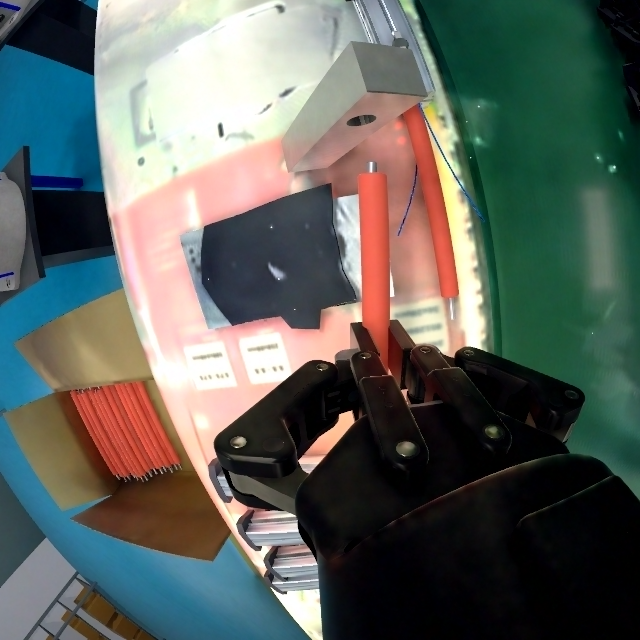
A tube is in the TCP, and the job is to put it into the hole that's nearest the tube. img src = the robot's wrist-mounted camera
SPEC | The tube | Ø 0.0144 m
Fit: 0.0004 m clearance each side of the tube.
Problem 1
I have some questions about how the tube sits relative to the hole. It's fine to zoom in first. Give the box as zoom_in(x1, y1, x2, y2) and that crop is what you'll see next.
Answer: zoom_in(240, 70, 450, 280)
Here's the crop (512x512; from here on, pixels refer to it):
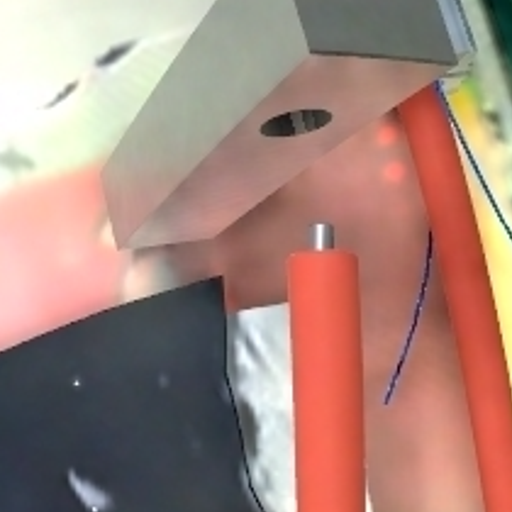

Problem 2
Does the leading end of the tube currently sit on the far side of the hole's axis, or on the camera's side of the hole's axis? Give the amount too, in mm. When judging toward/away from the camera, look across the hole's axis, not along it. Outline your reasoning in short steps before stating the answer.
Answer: Leading end at (320, 224), hole at (296, 123)
Gap along the axis ≈ 21.7 mm
Pushed straight in, it lands at (296, 129)
Its miss has a component of 5.8 px away from the camera
Scale that way ≈ 1.57 px/mm
Offset = 5.8 / 1.57 = 3.7 mm
Answer: far side, 3.7 mm

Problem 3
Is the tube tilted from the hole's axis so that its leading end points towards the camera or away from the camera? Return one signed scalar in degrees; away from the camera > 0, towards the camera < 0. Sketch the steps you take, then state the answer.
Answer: If it were straight, the tube would be seen about 78° from end-on
It's seen about 78° from end-on
Its back end leans 78 - 78 = 0°
Answer: 0

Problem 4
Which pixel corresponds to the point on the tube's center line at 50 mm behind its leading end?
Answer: (330, 464)

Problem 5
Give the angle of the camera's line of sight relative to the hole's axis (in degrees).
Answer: 70°

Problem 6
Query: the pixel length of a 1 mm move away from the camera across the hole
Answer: 1.6

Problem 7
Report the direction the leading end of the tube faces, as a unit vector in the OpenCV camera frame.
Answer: [-0.05, -0.96, -0.28]

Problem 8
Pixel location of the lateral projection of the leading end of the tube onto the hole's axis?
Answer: (320, 220)

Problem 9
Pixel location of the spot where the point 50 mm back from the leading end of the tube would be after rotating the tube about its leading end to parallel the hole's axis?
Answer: (370, 460)
